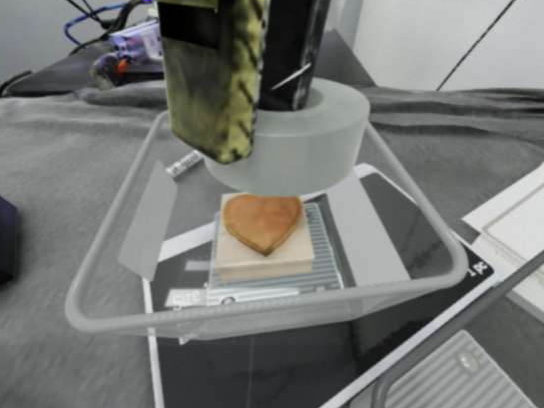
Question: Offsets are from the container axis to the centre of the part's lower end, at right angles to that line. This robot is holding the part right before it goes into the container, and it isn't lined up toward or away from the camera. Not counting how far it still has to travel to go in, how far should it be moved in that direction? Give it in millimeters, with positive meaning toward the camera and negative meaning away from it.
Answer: +3.0 mm
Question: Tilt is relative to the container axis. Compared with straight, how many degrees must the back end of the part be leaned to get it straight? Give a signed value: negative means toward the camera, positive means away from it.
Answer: -7°
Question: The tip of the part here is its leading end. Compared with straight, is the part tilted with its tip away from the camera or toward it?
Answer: It's tilted with its tip toward the camera.
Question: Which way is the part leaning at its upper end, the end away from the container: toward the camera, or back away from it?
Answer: Back away from it
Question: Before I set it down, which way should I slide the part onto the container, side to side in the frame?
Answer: Left
